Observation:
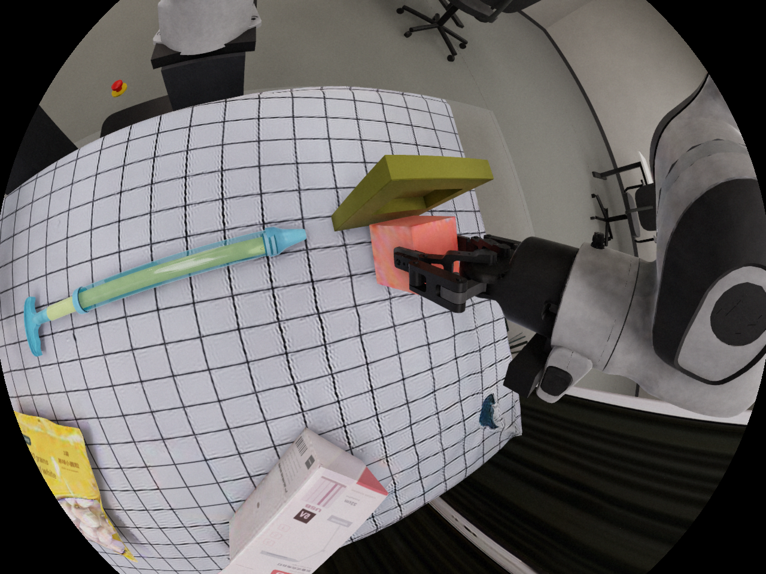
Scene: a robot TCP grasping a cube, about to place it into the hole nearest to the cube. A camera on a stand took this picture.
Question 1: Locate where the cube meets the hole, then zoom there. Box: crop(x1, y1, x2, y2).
crop(330, 160, 520, 350)
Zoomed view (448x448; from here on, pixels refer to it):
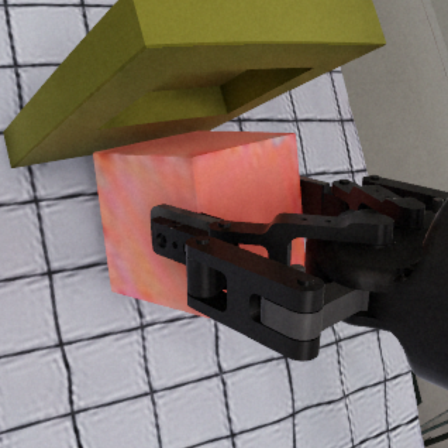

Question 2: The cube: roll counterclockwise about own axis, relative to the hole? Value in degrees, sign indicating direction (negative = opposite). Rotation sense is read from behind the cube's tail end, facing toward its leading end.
-9

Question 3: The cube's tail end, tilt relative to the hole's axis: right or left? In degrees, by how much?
left, 8°

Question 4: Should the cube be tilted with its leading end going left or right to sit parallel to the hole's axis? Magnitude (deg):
left, 8°

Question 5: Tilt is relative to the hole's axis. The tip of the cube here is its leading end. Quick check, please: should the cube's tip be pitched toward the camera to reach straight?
No

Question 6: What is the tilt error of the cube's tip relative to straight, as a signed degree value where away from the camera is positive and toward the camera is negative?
-16°

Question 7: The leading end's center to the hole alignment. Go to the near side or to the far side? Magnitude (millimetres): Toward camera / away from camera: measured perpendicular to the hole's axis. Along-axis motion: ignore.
Hard to tell from this view: somewhere between 36.0 mm to the near side and 23.0 mm to the near side. A closer look or another angle would help.
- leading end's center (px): (195, 141)
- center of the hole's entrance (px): (204, 97)
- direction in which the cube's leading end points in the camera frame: [-0.13, -0.93, -0.34]
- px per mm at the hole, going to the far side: 0.5
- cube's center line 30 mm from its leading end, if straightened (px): (210, 202)
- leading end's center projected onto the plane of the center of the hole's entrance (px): (188, 114)
